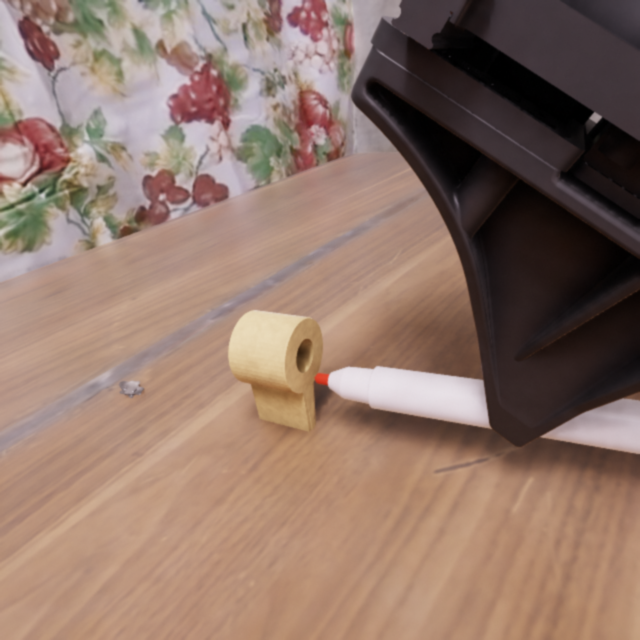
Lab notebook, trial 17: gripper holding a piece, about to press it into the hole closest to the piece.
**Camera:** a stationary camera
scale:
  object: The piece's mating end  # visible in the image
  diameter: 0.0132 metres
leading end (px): [313, 377]
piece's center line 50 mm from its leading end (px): [433, 396]
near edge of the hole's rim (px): [296, 353]
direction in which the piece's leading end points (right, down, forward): [-0.89, -0.08, 0.44]
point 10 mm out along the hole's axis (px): [326, 359]
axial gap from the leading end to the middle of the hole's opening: 3.3 mm
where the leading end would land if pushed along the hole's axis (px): [307, 376]
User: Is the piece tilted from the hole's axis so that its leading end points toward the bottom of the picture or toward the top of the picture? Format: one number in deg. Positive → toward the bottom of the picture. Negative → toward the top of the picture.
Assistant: +2
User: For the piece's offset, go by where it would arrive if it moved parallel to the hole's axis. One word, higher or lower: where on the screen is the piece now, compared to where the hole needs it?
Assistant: lower
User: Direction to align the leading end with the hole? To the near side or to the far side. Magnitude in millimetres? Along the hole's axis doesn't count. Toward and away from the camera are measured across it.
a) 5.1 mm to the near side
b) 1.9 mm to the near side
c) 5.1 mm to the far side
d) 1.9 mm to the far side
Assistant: a
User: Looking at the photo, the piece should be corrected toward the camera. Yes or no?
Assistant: Yes
